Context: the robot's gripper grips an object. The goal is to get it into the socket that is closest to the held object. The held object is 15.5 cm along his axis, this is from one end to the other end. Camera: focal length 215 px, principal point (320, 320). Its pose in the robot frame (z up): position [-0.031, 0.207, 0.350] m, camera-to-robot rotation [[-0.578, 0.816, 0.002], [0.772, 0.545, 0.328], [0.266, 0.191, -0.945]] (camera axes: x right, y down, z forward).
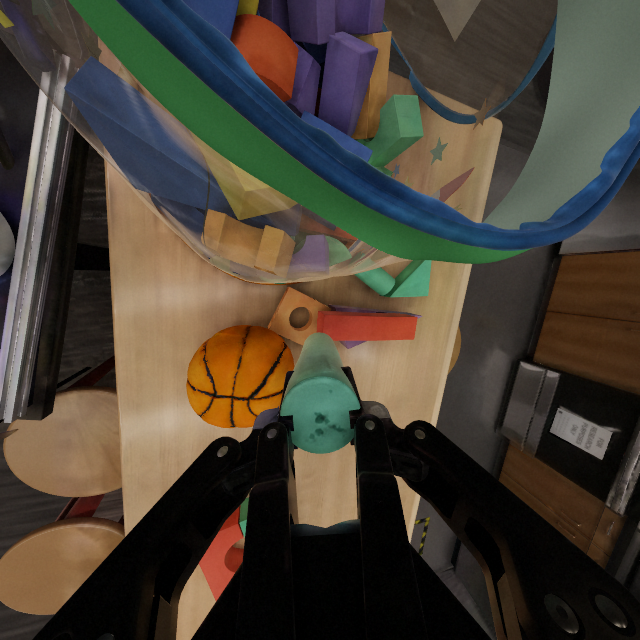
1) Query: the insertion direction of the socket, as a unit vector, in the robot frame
[0.00, 0.00, -1.00]
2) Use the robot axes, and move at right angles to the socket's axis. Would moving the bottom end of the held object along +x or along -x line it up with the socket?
-x
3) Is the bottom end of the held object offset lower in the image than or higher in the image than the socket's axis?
Lower
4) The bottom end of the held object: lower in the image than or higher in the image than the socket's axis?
Lower
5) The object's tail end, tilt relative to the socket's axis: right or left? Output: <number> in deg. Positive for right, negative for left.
-15
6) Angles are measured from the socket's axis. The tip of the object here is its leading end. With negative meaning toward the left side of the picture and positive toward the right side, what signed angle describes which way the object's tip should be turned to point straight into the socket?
-15°
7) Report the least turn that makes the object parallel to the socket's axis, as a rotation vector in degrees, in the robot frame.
[-17, -3, 0]
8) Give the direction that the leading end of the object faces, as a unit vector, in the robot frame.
[-0.05, 0.29, -0.96]
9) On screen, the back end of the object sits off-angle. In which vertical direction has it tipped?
Up
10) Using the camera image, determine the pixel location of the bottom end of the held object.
(319, 347)
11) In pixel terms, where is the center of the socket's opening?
(301, 319)
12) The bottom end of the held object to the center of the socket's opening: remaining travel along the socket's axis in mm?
Hard to tell from this far: probably 69 to 104 mm. A closer look would help.
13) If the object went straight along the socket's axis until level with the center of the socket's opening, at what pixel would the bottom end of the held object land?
(303, 329)
